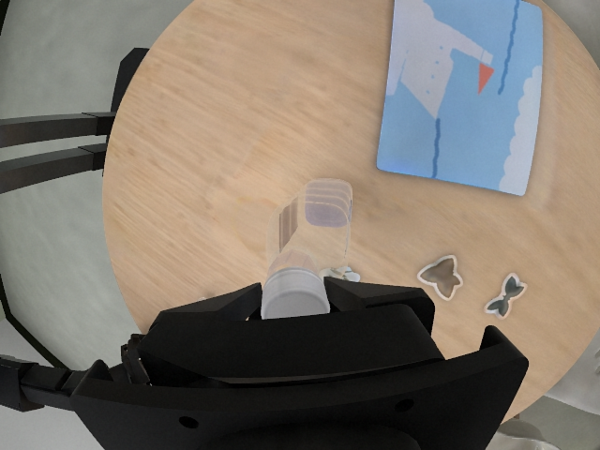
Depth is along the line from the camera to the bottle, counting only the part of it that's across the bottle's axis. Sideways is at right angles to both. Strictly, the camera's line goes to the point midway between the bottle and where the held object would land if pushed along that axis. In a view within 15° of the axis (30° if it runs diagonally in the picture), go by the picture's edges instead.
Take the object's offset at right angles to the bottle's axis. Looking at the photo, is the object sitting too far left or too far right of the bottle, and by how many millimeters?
Too far right, 4 mm
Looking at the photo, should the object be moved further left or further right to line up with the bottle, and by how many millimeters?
Further left, 4 mm
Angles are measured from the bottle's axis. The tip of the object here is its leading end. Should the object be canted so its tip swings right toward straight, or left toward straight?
Right
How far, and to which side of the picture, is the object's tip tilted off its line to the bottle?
16° to the left
